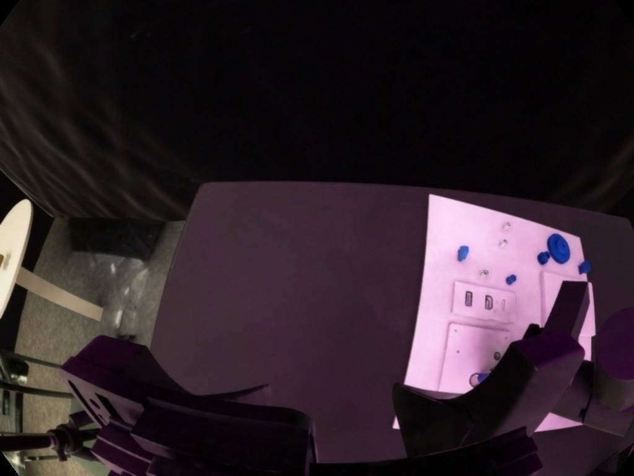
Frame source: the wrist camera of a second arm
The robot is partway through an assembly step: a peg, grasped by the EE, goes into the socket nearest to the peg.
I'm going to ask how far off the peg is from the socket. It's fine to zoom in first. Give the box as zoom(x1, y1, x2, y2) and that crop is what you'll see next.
zoom(440, 330, 540, 430)
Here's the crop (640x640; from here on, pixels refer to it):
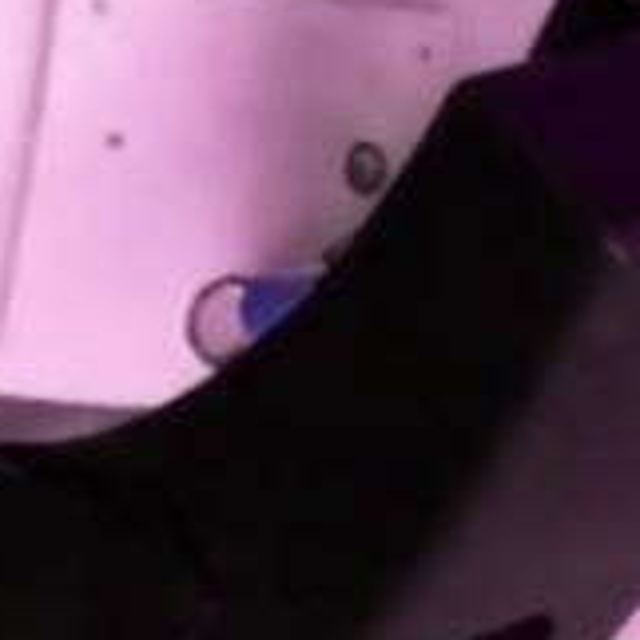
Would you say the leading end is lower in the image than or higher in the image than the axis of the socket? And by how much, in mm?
3.7 mm higher
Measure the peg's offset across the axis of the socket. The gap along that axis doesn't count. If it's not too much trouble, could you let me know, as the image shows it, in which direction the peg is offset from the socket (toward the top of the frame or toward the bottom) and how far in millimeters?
Toward the top of the frame, 3.7 mm
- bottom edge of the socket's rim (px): (225, 359)
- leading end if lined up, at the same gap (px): (237, 322)
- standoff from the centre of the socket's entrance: 3.5 mm
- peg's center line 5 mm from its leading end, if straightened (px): (278, 305)
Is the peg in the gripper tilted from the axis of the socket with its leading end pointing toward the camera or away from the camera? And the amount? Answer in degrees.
Hard to tell from this view: probably between 13° toward and 16° away. I'd look again from closer, or from another side.
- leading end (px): (267, 305)
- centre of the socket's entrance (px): (229, 322)
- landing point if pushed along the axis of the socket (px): (259, 305)
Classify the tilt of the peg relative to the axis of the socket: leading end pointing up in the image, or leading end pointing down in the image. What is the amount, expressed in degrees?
Unclear from this view: probably between 15° up and 14° down. I'd look again from closer, or from another side.
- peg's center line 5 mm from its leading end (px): (279, 305)
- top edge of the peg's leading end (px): (271, 270)
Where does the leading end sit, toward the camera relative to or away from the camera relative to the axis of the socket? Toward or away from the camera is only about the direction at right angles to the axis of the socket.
away
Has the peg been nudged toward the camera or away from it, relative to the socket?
Away from it
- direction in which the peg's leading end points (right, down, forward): [0.04, 0.45, 0.89]
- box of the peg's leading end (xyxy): [238, 271, 295, 339]
